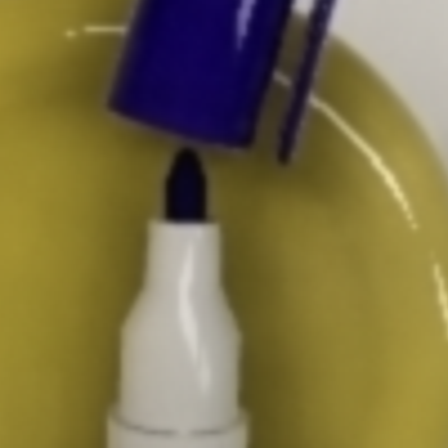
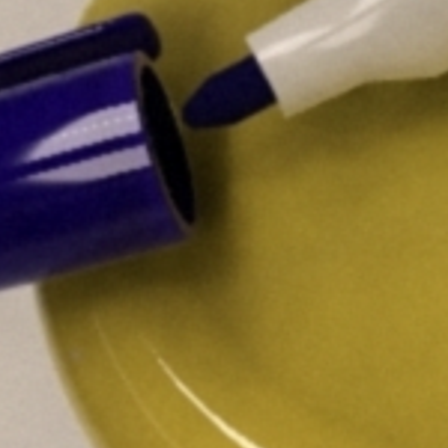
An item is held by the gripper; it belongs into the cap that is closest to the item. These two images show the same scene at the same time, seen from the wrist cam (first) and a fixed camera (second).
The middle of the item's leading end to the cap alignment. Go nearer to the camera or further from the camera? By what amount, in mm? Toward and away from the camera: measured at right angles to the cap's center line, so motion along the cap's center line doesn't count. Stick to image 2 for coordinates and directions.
0.6 mm nearer

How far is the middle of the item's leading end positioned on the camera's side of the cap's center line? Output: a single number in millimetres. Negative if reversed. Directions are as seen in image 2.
-0.6

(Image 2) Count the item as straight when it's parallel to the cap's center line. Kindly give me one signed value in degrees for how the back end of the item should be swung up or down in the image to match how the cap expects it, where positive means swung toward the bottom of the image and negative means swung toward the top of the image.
+12°

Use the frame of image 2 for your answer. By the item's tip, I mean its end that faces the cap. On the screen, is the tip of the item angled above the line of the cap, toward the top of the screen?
No

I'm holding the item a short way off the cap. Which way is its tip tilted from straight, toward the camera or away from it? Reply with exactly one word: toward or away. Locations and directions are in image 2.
toward

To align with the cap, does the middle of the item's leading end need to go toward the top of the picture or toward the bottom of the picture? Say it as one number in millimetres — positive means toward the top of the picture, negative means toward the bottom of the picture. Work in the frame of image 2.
-1.5

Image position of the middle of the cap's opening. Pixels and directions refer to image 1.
(176, 129)

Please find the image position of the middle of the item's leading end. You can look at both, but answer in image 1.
(187, 147)

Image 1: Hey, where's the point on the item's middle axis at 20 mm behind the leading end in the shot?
(180, 336)

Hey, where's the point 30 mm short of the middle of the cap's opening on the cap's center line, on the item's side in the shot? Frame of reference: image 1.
(97, 399)

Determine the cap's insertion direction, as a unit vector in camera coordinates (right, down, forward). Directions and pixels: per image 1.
[0.28, -0.94, -0.20]

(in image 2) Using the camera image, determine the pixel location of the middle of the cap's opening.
(168, 144)

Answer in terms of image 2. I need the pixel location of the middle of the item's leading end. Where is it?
(181, 121)

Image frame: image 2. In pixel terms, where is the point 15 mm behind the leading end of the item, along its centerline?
(349, 34)

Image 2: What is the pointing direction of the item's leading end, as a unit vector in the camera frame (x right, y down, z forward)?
[-0.89, 0.46, -0.01]

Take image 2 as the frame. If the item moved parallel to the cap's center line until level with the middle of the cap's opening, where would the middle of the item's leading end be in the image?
(164, 126)

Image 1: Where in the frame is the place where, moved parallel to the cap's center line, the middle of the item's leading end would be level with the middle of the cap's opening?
(191, 134)
